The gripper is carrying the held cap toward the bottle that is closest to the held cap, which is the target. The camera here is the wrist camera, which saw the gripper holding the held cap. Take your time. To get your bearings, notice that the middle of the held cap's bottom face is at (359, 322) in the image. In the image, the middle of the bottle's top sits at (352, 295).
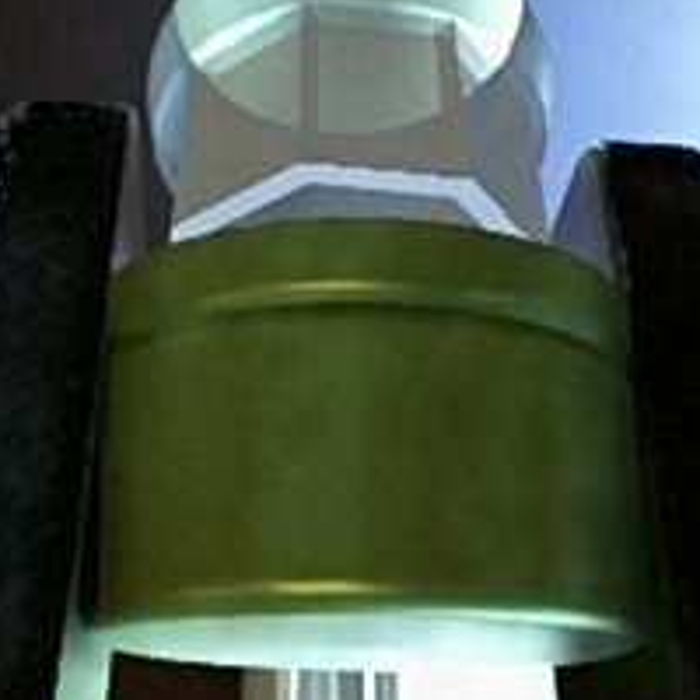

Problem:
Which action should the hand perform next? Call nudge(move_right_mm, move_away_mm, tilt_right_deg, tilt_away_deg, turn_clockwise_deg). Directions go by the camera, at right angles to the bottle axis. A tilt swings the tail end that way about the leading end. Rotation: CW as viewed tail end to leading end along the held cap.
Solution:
nudge(-0.3, 2.8, 1, -16, 0)
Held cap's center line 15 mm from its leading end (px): (357, 625)
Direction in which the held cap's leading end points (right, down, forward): [0.02, -0.90, 0.43]
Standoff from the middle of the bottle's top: 3.9 mm
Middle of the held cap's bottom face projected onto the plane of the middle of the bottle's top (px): (358, 263)
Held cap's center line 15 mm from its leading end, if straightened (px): (365, 600)
